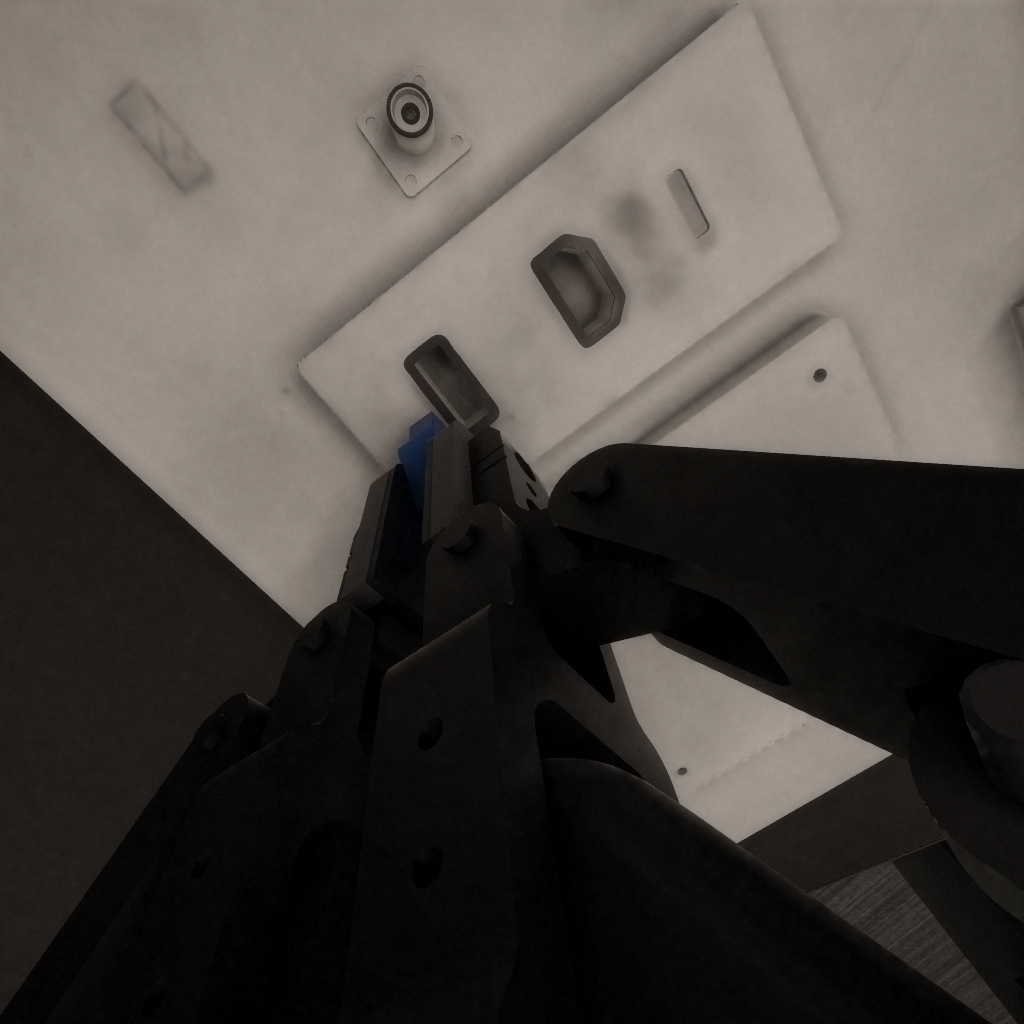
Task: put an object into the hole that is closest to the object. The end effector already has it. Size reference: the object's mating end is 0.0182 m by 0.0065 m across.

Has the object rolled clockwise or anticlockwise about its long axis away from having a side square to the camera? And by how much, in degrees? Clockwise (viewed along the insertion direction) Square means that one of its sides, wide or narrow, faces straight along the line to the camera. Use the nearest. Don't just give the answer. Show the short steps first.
Across its leading end, its midline runs from (435, 454) to (457, 438)
Square to the camera, that would run from (432, 447) to (460, 445)
So it's rolled about 35° anticlockwise
So: 35° anticlockwise

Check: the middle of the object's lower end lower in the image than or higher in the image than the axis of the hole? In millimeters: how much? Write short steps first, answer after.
Leading end at (446, 446), hole at (452, 389)
Gap along the axis ≈ 5.2 mm
Pushed straight in, it lands at (446, 440)
Its miss has a component of 51.5 px toward the bottom of the picture
Scale that way ≈ 4.24 px/mm
Offset = 51.5 / 4.24 = 12.1 mm
So: 12.1 mm lower

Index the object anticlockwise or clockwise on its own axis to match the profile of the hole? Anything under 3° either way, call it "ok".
ok

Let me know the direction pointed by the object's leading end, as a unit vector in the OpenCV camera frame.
[-0.14, -0.59, 0.79]
